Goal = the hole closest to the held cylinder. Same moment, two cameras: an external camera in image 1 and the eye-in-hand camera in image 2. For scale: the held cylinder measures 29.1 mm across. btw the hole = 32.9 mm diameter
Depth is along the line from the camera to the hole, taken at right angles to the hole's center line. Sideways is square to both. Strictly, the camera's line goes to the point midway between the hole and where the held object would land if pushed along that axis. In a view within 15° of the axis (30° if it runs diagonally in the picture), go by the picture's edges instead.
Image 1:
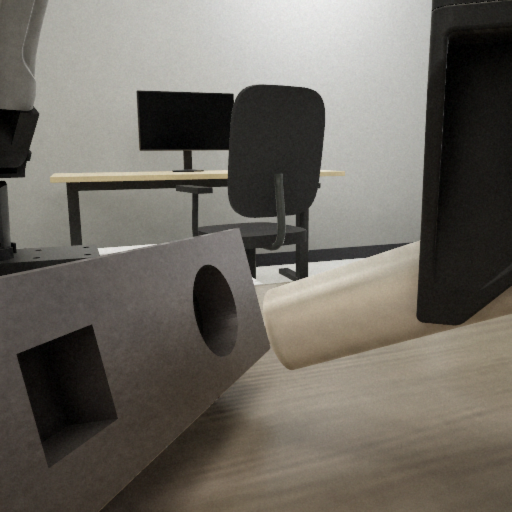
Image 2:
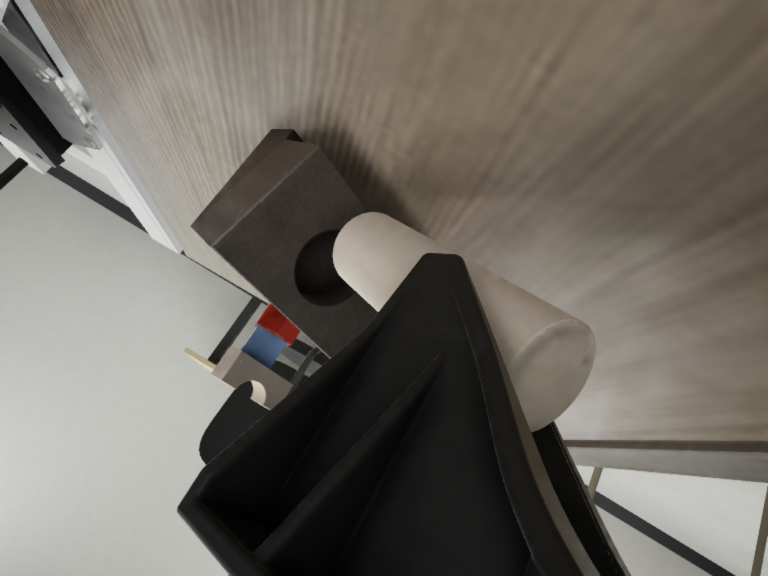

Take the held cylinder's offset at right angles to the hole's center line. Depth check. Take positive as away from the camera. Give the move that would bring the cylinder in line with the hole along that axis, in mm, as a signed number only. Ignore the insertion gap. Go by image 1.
-8
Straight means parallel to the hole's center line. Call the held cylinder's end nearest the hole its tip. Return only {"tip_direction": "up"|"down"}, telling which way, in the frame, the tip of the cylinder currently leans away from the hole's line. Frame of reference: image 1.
{"tip_direction": "down"}
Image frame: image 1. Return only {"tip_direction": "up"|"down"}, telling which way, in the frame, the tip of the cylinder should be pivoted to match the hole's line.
{"tip_direction": "up"}
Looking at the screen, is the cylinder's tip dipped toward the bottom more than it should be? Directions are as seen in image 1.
Yes
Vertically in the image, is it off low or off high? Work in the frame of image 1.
Low
